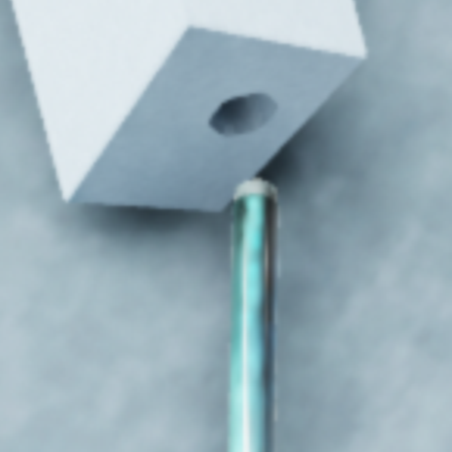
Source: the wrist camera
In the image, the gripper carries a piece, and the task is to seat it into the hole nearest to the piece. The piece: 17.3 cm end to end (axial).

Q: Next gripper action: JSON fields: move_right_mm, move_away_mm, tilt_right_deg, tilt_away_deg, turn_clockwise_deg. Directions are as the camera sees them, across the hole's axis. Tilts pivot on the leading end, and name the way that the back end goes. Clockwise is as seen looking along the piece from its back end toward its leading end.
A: {"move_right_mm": 0.9, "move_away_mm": -5.6, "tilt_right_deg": 15, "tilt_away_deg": 3, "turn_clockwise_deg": 0}
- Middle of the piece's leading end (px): (256, 187)
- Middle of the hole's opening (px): (243, 115)
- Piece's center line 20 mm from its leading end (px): (254, 312)
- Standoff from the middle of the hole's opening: 8.5 mm
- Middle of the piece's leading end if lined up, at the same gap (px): (257, 168)
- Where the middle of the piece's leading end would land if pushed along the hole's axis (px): (242, 135)
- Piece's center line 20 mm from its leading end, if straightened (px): (287, 308)
